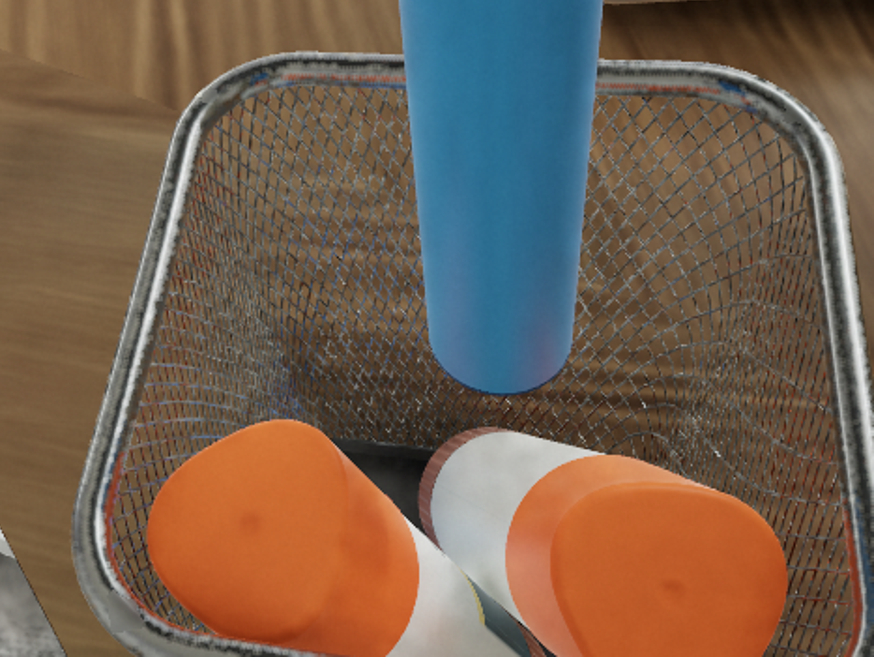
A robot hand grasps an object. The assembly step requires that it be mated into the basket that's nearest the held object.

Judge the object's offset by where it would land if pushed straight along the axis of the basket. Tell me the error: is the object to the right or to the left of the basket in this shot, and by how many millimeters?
To the right, 3.6 millimeters
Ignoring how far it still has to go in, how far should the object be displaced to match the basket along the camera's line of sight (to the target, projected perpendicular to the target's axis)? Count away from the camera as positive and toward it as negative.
+8.0 mm
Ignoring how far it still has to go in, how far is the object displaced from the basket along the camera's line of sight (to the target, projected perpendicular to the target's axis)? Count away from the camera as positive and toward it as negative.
-8.0 mm
